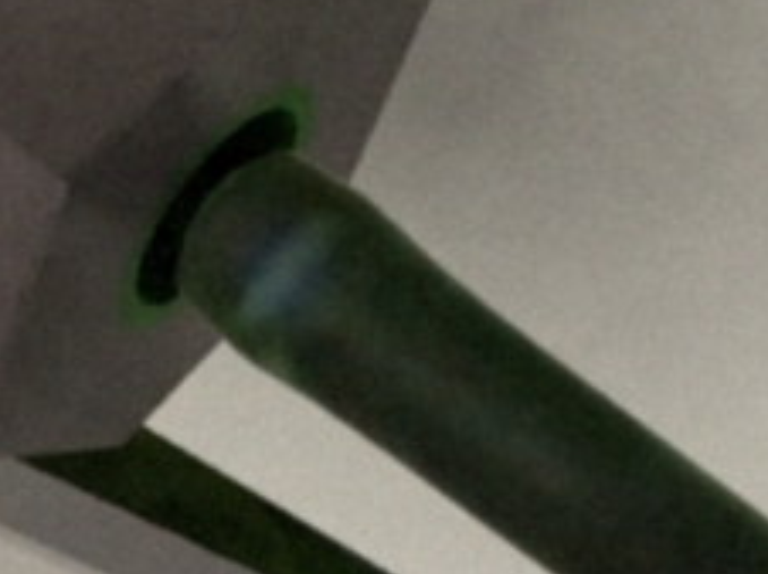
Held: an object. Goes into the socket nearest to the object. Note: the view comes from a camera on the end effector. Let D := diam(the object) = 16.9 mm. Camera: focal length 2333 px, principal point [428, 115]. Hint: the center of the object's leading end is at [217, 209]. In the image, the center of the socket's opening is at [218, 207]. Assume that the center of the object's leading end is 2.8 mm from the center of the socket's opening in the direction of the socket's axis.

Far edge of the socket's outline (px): [249, 230]
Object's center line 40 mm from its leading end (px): [591, 493]
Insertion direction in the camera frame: [-0.78, -0.56, 0.28]
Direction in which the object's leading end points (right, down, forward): [-0.78, -0.56, 0.27]
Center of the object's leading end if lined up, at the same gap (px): [242, 225]
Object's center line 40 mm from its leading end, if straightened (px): [589, 493]
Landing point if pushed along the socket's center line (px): [193, 191]
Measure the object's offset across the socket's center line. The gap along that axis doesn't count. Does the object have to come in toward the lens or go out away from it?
out
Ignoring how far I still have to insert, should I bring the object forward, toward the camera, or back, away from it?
I should bring it back.
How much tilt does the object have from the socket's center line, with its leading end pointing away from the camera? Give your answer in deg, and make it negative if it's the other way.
-1
